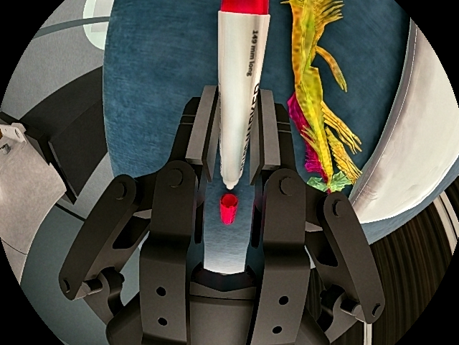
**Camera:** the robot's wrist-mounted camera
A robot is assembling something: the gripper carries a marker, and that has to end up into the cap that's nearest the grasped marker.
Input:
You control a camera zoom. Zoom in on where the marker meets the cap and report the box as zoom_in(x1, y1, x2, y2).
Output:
zoom_in(170, 140, 270, 240)
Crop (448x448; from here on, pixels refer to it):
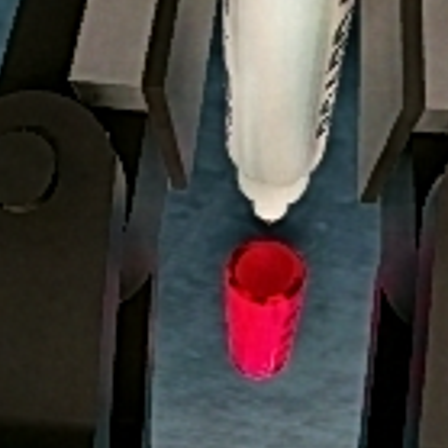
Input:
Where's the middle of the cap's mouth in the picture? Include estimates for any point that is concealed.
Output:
[265, 271]
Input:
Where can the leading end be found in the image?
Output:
[269, 219]
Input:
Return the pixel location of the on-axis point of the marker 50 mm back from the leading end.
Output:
[281, 77]
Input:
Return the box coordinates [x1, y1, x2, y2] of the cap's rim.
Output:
[235, 246, 295, 297]
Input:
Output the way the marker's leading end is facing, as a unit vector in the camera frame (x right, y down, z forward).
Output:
[-0.03, 0.48, 0.87]
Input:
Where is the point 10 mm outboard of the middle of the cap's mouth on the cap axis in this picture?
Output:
[267, 243]
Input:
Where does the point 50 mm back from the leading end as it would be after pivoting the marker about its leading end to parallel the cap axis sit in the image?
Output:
[284, 15]
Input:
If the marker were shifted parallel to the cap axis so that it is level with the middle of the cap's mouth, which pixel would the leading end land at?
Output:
[266, 260]
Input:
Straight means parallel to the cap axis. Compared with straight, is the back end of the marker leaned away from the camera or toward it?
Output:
Toward the camera
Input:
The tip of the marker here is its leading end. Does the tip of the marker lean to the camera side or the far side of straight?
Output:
It leans to the far side, by 14°.
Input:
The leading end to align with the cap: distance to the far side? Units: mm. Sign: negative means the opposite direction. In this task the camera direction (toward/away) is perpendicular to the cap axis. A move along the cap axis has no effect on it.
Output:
-2.8
